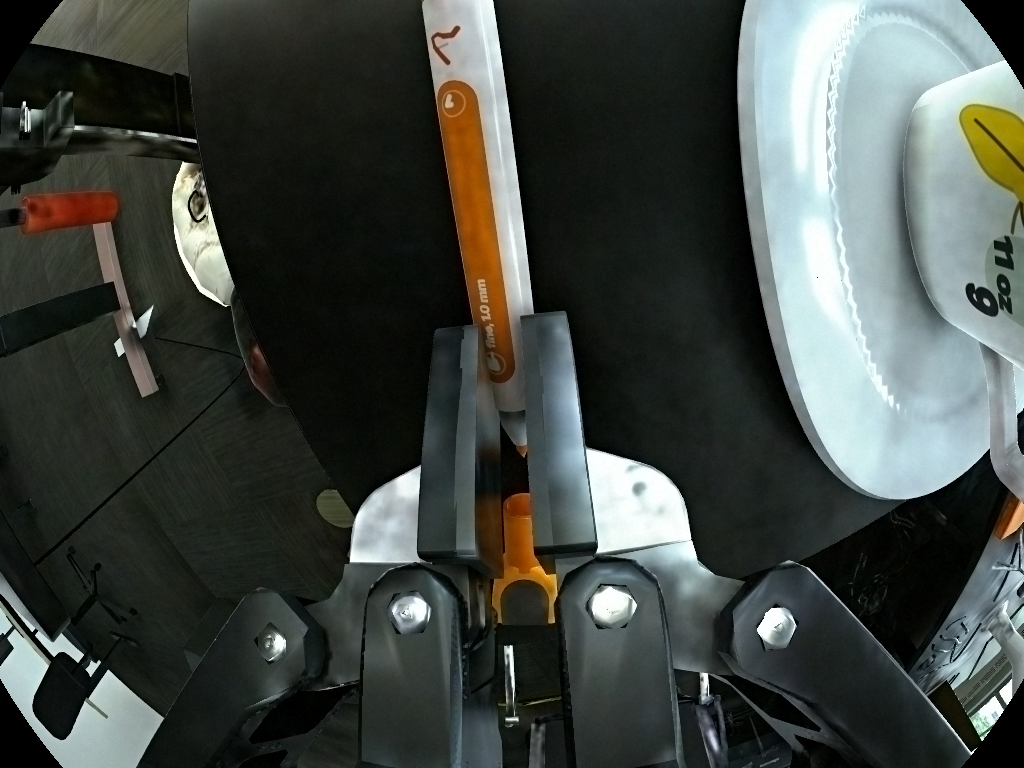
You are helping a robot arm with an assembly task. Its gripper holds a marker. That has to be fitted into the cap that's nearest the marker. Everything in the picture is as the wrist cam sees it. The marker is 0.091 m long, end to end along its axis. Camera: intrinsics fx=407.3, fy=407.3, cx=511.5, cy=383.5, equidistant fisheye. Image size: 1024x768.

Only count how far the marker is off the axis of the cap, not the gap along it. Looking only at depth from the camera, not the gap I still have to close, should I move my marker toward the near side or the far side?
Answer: Toward the far side.

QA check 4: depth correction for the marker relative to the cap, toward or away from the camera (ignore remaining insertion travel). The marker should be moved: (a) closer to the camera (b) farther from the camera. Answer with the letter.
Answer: b

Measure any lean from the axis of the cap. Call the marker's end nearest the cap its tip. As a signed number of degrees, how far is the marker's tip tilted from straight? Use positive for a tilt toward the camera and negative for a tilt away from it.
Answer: -11°

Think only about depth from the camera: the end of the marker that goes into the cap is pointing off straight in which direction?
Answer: Away from the camera

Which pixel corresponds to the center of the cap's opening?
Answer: (524, 505)

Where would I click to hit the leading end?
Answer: (523, 458)

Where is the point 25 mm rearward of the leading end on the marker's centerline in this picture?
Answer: (508, 354)

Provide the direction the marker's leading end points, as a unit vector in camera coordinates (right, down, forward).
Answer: [0.13, 0.84, 0.52]

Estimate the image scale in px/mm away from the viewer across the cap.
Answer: 2.5

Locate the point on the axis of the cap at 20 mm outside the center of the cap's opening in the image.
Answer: (523, 432)

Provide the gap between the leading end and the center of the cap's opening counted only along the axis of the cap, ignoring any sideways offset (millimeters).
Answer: 16.0

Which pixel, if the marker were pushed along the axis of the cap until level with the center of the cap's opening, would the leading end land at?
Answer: (524, 516)

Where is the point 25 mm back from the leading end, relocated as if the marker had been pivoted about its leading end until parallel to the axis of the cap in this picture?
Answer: (521, 343)

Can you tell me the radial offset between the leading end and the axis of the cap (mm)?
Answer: 4.3
